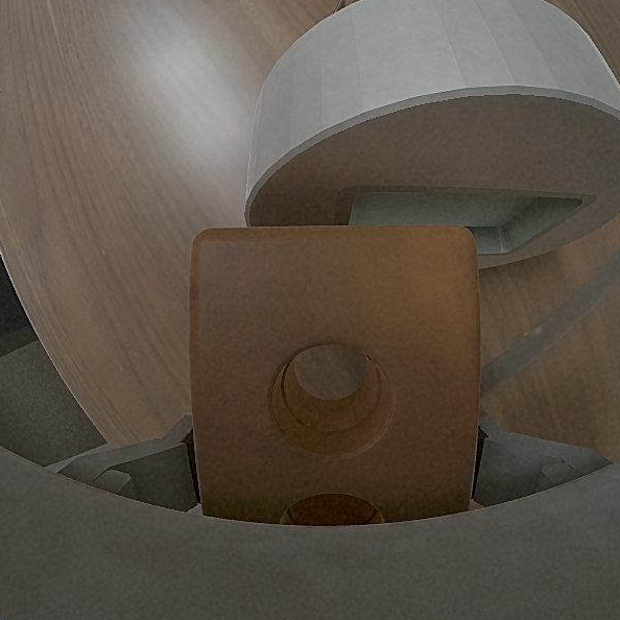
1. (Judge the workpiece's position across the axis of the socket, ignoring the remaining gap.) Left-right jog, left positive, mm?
-30.5 mm
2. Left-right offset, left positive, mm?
30.5 mm
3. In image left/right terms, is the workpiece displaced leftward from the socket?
Yes
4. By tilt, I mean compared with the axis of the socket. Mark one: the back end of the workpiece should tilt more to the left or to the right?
right
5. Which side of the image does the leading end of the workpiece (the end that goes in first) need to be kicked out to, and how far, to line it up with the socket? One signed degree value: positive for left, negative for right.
2°
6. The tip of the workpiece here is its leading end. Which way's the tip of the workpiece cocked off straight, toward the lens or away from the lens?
Toward
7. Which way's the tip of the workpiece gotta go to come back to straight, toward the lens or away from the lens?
Away
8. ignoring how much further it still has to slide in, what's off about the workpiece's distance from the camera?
it's too close
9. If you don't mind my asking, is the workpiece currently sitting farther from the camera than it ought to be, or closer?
closer
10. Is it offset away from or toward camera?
Toward
